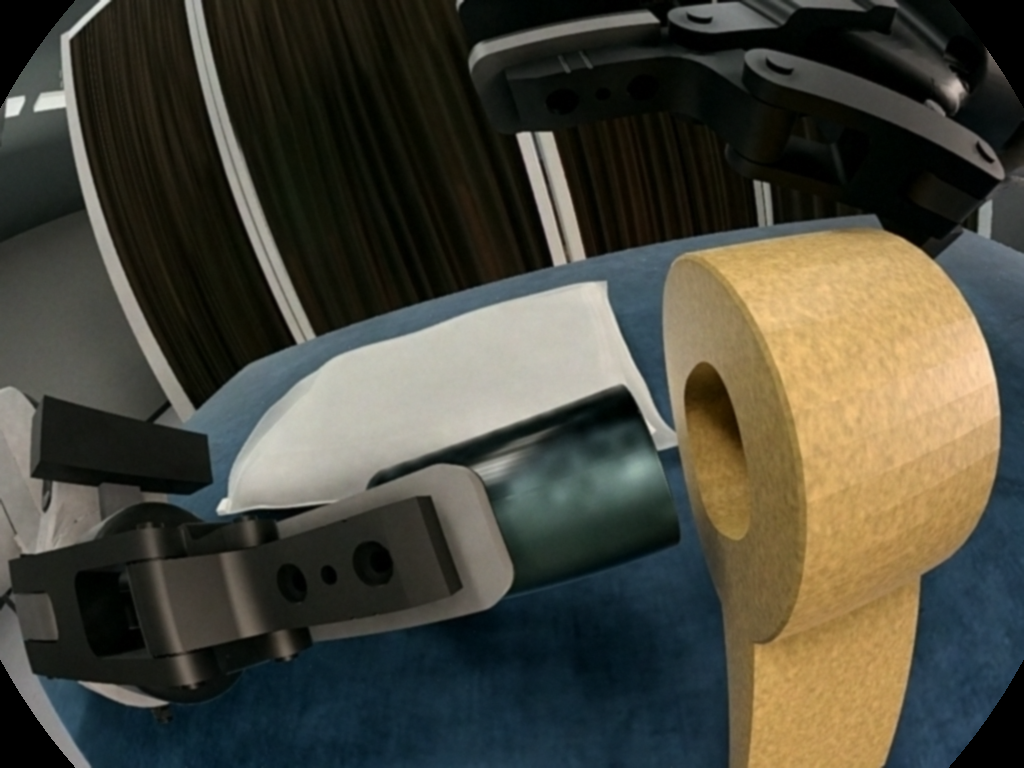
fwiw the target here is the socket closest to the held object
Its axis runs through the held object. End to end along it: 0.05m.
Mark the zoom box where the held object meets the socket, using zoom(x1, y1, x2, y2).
zoom(470, 190, 900, 620)
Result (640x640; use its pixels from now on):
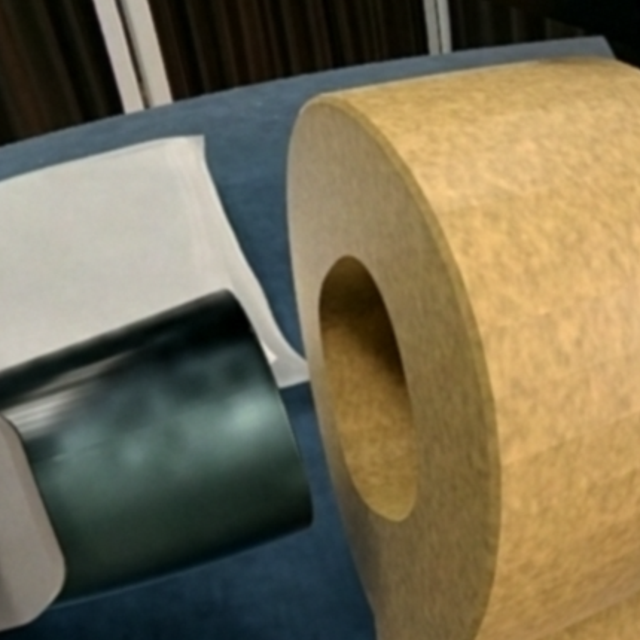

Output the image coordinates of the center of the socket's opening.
(359, 390)

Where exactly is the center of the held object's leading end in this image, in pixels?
(262, 409)

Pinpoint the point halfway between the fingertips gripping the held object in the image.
(34, 497)

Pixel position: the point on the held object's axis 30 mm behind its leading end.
(45, 483)

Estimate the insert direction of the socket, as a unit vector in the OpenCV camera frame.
[0.96, -0.21, -0.20]

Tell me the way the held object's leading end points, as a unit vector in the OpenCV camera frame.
[0.93, -0.34, -0.13]

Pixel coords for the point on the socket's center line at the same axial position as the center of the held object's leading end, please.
(263, 413)

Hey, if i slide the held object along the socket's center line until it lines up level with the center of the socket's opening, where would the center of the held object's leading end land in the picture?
(359, 386)

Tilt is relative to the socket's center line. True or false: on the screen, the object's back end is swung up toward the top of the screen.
False

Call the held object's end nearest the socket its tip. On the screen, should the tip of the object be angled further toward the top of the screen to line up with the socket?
No

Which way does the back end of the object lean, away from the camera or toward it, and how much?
Toward the camera, 2 degrees.

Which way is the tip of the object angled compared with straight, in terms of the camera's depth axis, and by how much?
Away from the camera, 2°

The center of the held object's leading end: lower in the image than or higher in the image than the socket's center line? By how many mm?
higher, 0.5 mm
